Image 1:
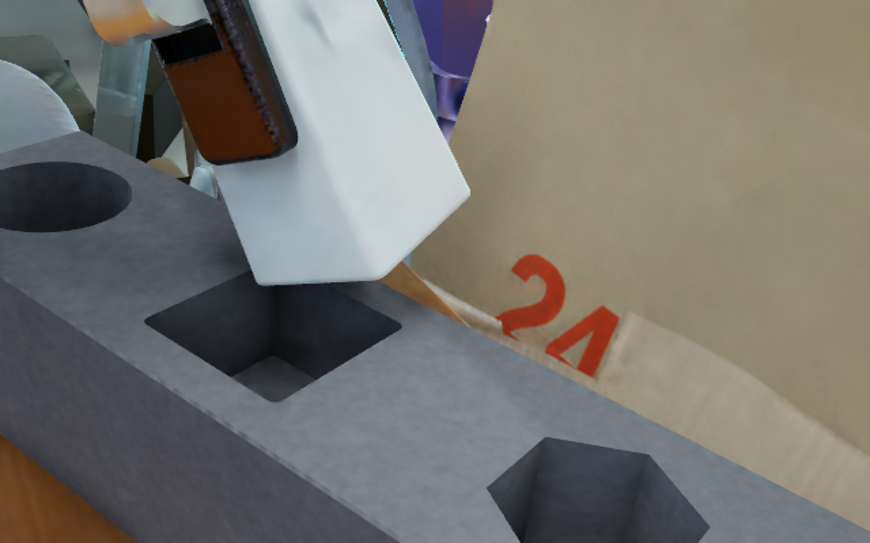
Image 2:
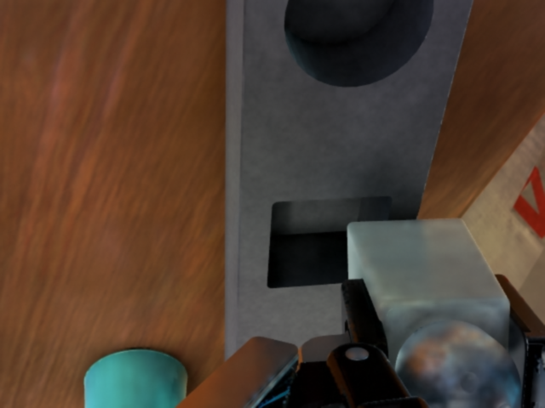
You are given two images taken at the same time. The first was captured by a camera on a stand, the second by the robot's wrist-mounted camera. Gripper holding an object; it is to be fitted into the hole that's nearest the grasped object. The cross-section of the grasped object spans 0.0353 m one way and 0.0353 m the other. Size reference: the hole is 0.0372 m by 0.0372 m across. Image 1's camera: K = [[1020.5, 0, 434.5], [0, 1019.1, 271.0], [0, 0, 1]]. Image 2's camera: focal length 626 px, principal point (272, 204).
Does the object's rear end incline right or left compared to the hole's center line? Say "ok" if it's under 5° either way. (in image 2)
ok

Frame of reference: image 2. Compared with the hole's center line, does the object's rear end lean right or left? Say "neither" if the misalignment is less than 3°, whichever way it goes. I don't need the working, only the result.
neither

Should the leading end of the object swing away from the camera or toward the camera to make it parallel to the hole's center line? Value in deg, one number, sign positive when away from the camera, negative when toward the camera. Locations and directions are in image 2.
-28

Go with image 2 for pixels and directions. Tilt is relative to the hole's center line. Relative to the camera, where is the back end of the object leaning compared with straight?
Toward the camera

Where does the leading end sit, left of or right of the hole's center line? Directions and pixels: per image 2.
Right

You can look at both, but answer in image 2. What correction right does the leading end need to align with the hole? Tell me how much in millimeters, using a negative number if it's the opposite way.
-19.7

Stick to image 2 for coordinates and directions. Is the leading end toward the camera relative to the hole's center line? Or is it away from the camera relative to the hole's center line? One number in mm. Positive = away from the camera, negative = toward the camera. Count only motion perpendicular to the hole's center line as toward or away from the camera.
11.6

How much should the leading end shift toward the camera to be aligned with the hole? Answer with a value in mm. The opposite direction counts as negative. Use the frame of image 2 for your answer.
11.6

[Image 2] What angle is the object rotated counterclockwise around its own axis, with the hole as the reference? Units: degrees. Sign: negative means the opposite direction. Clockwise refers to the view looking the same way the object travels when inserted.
5

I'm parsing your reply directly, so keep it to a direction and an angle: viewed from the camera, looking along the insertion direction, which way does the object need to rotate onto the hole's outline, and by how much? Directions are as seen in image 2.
clockwise 5°

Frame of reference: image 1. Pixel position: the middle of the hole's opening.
(275, 323)

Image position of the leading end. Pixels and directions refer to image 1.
(366, 241)

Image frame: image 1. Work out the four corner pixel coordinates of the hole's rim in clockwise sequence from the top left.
(140, 320), (276, 257), (405, 326), (274, 405)

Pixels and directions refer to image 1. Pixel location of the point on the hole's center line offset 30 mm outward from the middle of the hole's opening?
(280, 189)

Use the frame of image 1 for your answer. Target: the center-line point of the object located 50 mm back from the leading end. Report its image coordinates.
(266, 14)

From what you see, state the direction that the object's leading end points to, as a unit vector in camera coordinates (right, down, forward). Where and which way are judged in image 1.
[0.35, 0.85, 0.38]

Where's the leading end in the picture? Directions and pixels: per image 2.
(404, 273)

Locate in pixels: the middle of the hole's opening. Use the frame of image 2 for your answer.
(327, 244)

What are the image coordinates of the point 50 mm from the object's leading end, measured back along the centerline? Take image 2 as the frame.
(438, 347)

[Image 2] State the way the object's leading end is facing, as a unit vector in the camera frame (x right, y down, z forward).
[0.05, -0.24, 0.97]

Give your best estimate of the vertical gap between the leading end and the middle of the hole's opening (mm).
12.0 mm

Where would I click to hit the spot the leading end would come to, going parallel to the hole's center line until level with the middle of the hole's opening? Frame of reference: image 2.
(393, 247)

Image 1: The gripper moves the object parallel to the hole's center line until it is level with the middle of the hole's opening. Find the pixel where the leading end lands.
(361, 289)
